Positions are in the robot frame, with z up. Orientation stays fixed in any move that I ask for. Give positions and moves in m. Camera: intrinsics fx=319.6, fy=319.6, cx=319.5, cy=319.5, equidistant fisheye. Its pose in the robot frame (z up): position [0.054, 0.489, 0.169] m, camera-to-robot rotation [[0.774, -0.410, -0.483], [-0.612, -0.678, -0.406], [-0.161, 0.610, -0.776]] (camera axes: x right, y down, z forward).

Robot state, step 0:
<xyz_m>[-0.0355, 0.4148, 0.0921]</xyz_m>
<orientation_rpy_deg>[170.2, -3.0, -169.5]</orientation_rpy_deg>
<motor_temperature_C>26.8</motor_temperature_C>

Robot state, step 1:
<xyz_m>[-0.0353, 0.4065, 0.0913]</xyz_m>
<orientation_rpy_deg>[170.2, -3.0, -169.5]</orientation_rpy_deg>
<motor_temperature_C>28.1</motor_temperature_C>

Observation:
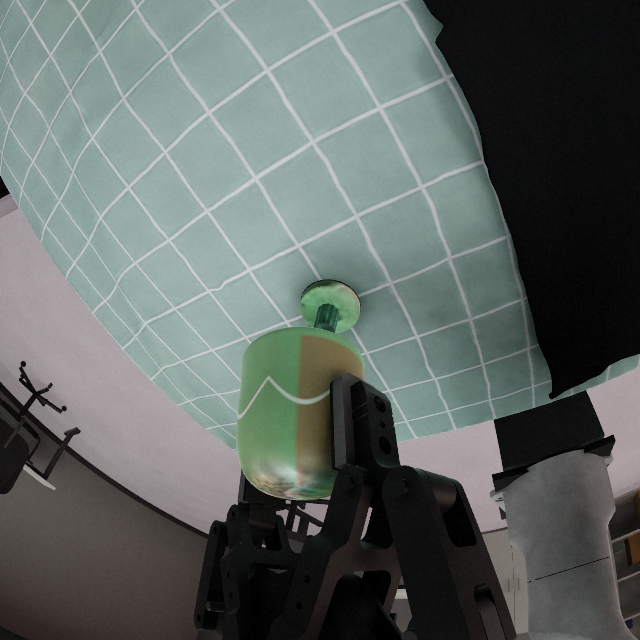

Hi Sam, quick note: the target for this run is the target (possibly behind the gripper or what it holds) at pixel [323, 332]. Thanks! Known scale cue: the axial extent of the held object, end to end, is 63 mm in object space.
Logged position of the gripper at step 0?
[-0.0355, 0.4148, 0.0921]

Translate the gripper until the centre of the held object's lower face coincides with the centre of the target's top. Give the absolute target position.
[-0.0340, 0.4001, 0.0565]

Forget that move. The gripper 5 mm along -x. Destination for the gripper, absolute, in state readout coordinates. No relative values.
[-0.0403, 0.4065, 0.0913]

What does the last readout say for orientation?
[170.2, -3.0, -169.5]
